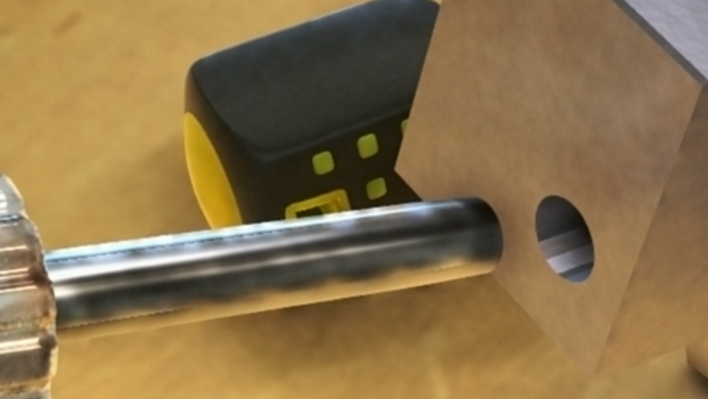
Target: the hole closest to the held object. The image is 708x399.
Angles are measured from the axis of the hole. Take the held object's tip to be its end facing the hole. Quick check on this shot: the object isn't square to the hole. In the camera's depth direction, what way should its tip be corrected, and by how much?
Toward the camera, 5°
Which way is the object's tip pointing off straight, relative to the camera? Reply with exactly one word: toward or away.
away
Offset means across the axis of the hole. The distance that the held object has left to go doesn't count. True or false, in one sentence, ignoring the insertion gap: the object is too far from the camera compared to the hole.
True, it is too far from the camera.
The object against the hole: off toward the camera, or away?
away
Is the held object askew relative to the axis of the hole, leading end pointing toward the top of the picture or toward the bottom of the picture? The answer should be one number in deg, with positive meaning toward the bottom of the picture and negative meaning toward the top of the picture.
9
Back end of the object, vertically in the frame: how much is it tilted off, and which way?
9°, up
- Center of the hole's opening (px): (564, 238)
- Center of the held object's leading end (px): (478, 235)
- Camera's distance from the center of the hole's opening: 26.6 cm
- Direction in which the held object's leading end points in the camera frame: [0.77, -0.12, 0.62]
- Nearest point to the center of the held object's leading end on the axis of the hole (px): (498, 262)
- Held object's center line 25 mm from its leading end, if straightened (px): (276, 306)
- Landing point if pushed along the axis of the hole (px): (544, 212)
